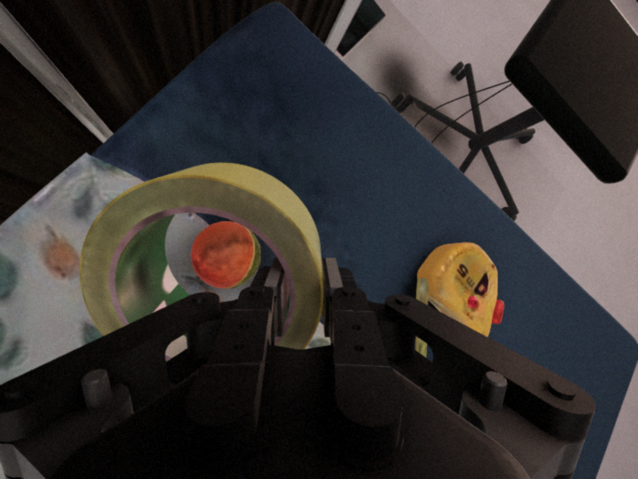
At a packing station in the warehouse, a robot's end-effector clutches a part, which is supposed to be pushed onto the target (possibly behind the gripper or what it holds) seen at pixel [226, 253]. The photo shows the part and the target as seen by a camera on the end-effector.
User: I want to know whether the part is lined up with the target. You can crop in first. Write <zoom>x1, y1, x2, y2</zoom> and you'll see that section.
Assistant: <zoom>110, 90, 390, 370</zoom>
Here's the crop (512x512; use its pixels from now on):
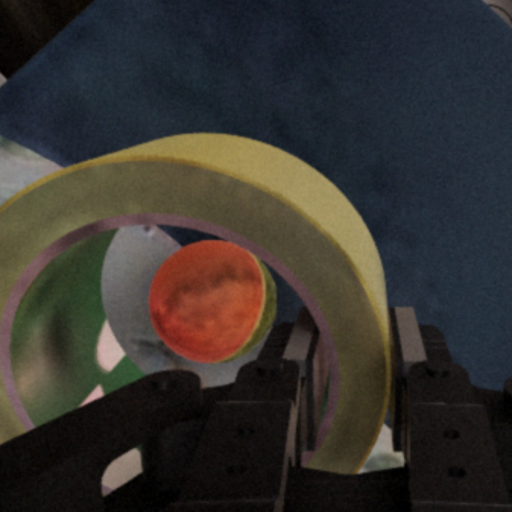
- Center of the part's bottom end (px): (221, 301)
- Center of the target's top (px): (214, 299)
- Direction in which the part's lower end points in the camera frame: [-0.02, -0.33, 0.94]
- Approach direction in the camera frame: [-0.29, 0.08, 0.95]
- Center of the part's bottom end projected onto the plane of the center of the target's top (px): (220, 304)
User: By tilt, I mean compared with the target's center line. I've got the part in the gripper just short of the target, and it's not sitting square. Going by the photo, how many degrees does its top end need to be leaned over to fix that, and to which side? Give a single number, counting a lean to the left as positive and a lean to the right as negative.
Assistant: -14°
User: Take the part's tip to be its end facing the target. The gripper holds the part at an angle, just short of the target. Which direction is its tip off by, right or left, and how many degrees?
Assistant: Right, 14 degrees
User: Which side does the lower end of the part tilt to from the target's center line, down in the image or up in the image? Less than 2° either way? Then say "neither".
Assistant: Up
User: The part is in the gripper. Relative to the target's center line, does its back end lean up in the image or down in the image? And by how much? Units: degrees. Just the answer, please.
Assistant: 24° down
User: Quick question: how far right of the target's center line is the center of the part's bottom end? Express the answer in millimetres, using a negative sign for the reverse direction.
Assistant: 2.0
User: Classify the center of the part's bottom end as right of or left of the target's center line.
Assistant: Right
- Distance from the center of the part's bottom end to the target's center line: 2.7 mm
